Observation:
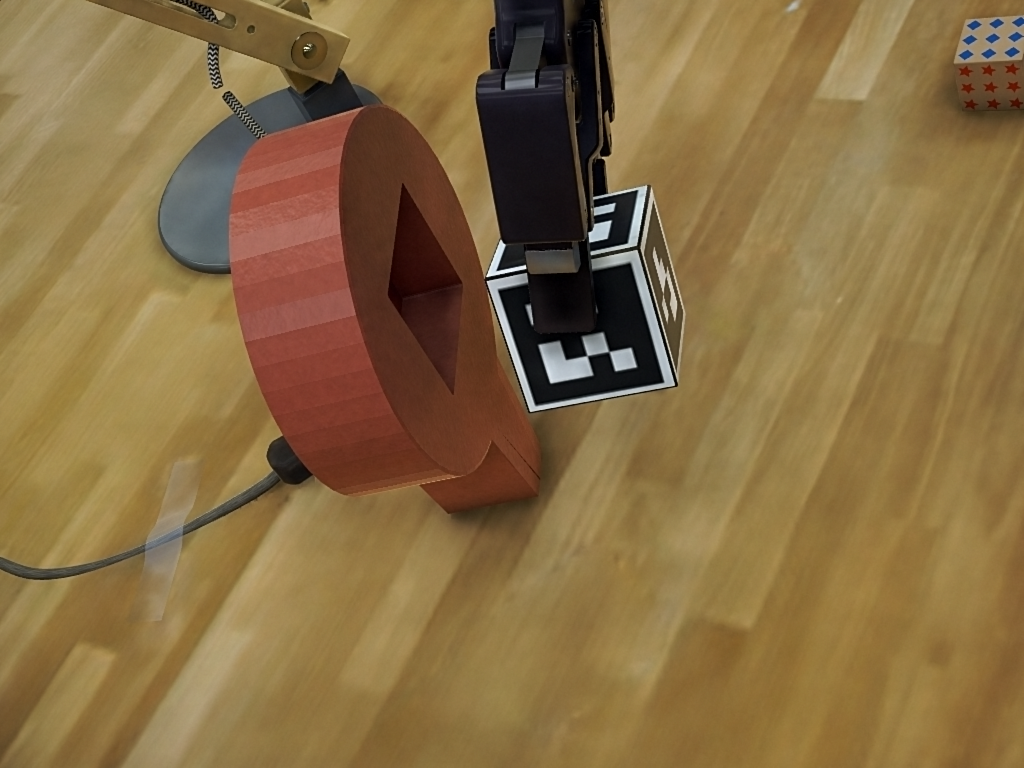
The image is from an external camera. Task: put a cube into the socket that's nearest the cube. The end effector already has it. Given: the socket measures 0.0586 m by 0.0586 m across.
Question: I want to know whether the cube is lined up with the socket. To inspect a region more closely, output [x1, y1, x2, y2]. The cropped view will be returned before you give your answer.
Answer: [340, 130, 800, 590]
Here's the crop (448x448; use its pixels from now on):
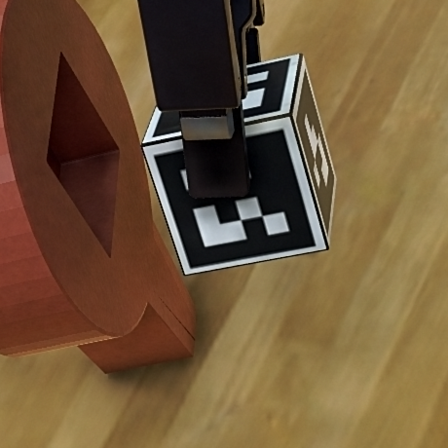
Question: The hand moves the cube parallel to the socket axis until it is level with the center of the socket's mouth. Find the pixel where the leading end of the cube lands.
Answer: [100, 195]
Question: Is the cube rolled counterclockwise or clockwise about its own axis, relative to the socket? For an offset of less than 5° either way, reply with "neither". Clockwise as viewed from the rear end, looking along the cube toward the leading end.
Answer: clockwise
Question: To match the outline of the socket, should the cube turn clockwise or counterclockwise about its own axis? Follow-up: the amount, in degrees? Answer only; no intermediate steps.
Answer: 21° counterclockwise
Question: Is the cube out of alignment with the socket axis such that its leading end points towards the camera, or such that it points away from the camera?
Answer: towards
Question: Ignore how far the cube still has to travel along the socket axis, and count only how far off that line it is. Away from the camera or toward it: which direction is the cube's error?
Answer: Away from the camera.
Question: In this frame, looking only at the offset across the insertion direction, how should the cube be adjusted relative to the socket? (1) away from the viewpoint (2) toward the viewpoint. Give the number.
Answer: 2
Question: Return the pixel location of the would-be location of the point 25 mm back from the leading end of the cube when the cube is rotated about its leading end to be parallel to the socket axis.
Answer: [234, 163]
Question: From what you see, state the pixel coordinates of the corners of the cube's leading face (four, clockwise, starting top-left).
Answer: [163, 82], [202, 206], [183, 277], [139, 145]
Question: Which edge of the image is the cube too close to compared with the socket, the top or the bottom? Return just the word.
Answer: bottom
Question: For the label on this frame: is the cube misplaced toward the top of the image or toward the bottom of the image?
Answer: Bottom
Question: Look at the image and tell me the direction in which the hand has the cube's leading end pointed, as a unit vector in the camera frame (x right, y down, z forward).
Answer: [-0.95, 0.18, 0.27]
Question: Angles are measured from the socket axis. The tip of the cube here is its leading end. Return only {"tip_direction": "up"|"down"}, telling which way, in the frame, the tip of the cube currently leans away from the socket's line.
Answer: {"tip_direction": "up"}
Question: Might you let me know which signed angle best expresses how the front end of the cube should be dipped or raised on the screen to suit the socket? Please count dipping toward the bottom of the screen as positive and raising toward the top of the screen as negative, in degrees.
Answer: +2°
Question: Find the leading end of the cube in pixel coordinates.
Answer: [173, 177]
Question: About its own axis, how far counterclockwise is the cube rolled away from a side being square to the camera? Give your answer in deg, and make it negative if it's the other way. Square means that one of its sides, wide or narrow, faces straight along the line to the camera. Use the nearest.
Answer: 25
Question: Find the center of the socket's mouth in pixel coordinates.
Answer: [85, 155]
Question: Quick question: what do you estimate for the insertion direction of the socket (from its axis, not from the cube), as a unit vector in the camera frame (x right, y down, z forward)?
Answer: [-0.93, 0.21, 0.31]
